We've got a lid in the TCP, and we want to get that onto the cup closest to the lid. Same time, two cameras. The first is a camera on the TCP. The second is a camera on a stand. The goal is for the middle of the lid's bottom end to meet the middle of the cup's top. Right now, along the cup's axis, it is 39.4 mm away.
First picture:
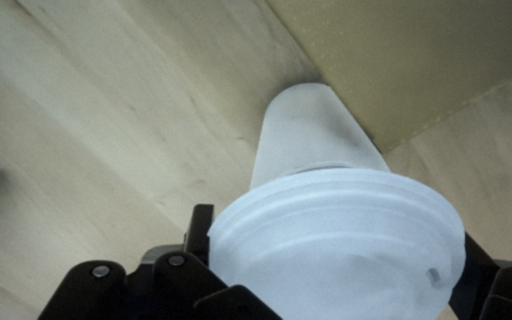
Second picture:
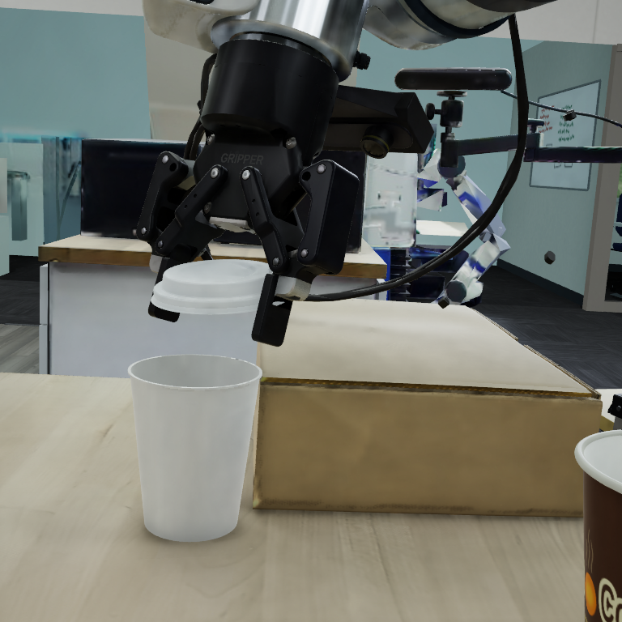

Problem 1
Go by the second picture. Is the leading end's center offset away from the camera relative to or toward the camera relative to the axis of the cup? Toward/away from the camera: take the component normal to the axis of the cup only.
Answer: away
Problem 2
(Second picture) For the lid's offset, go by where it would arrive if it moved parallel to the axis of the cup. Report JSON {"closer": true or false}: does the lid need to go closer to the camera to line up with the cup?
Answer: {"closer": true}
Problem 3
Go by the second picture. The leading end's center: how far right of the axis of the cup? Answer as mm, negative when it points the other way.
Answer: 13.6
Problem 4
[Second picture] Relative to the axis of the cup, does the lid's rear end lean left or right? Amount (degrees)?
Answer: left, 4.4 degrees
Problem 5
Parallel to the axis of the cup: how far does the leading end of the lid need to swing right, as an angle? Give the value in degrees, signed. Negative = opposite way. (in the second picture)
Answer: -4.4
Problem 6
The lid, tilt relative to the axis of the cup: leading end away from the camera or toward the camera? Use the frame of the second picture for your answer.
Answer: away
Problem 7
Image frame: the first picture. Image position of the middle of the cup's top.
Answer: (326, 232)
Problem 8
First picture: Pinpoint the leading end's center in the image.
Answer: (330, 260)
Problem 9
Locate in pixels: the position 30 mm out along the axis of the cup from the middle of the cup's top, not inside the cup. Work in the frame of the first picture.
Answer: (335, 289)
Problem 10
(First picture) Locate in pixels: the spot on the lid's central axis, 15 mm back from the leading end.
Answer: (336, 302)
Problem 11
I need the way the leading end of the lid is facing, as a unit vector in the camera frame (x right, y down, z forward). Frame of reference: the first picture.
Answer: [0.02, -0.67, 0.74]
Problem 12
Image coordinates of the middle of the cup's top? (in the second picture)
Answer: (195, 369)
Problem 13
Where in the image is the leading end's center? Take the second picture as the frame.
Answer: (221, 296)
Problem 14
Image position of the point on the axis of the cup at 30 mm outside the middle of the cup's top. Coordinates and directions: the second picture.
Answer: (197, 318)
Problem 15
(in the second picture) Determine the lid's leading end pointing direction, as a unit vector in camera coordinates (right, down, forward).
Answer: [0.01, 0.96, 0.26]
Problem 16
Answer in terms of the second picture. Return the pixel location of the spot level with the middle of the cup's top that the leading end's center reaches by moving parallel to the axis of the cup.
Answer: (219, 360)
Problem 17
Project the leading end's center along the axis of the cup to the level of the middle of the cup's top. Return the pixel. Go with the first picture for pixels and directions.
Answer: (318, 184)
